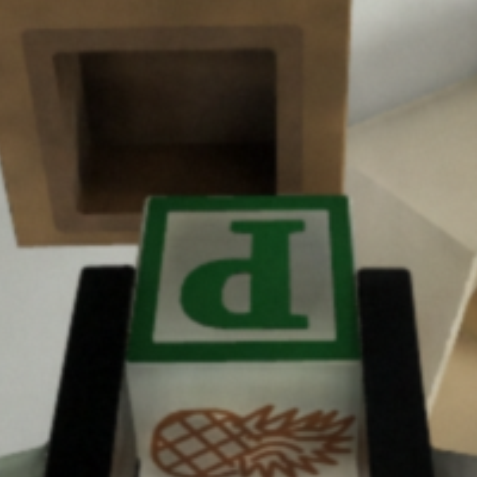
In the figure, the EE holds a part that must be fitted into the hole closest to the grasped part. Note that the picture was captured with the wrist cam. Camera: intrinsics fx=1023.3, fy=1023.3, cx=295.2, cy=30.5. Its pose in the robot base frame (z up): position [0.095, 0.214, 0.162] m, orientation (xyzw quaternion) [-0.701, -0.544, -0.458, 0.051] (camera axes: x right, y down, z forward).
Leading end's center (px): (250, 263)
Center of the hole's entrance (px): (171, 135)
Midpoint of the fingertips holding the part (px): (248, 308)
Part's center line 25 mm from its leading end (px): (247, 407)
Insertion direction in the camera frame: [-0.04, -0.56, 0.83]
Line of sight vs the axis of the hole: 40.2°
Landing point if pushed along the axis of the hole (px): (250, 186)
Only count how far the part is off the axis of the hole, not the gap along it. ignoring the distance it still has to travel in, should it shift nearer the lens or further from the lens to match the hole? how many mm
nearer the lens, 10.2 mm
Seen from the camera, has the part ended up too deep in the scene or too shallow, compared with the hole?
Too deep
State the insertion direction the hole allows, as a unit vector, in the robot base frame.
[0.03, 0.67, -0.74]
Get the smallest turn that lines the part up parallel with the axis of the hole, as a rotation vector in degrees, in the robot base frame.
[-1, 0, 0]
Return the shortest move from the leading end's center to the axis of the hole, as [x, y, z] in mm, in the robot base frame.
[-11.1, -9.0, -8.6]
